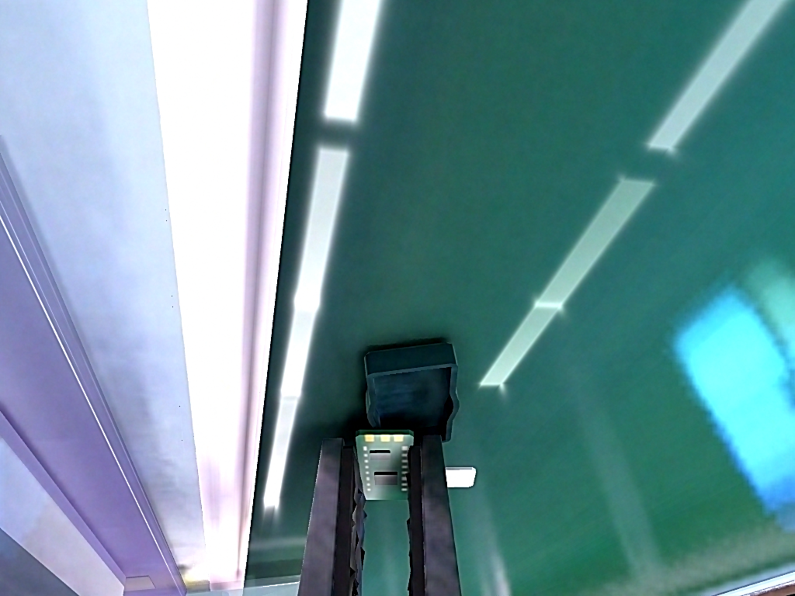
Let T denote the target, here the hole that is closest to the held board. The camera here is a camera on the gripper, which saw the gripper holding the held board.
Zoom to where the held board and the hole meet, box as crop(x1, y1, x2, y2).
crop(260, 290, 490, 520)
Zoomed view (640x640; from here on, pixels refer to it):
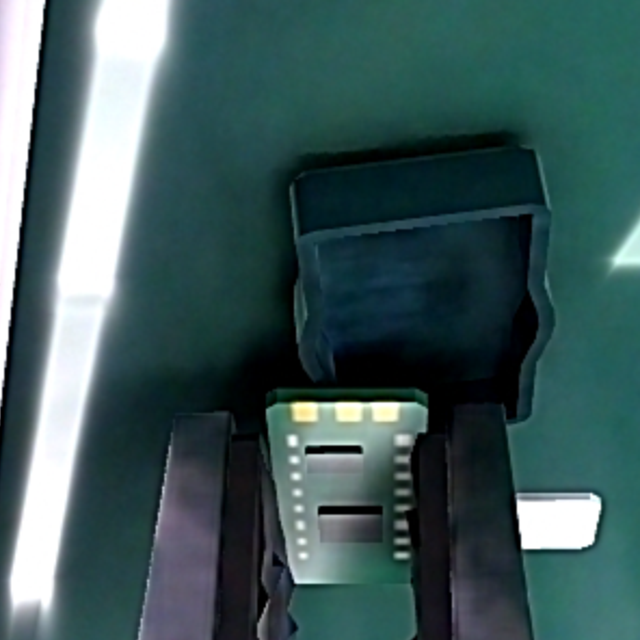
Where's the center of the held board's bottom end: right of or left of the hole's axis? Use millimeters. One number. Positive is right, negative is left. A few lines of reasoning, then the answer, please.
Leading end at (350, 486), hole at (427, 338)
Gap along the axis ≈ 2.4 mm
Pushed straight in, it lands at (346, 455)
Its miss has a component of 95.5 px left
Scale that way ≈ 14.09 px/mm
Offset = 95.5 / 14.09 = 6.8 mm
=> -6.8
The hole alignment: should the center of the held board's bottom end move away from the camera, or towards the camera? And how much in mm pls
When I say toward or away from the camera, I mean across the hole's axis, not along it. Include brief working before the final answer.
Leading end at (350, 486), hole at (427, 338)
Gap along the axis ≈ 2.4 mm
Pushed straight in, it lands at (346, 455)
Its miss has a component of 103.0 px away from the camera
Scale that way ≈ 5.63 px/mm
Offset = 103.0 / 5.63 = 18.3 mm
=> 18.3 mm towards
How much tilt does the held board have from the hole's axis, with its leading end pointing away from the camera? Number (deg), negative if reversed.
7
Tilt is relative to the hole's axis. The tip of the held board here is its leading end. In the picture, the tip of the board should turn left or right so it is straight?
left
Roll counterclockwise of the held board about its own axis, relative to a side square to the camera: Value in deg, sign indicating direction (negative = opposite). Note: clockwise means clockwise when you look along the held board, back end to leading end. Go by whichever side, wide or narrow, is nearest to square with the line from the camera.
1
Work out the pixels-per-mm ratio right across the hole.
15.1
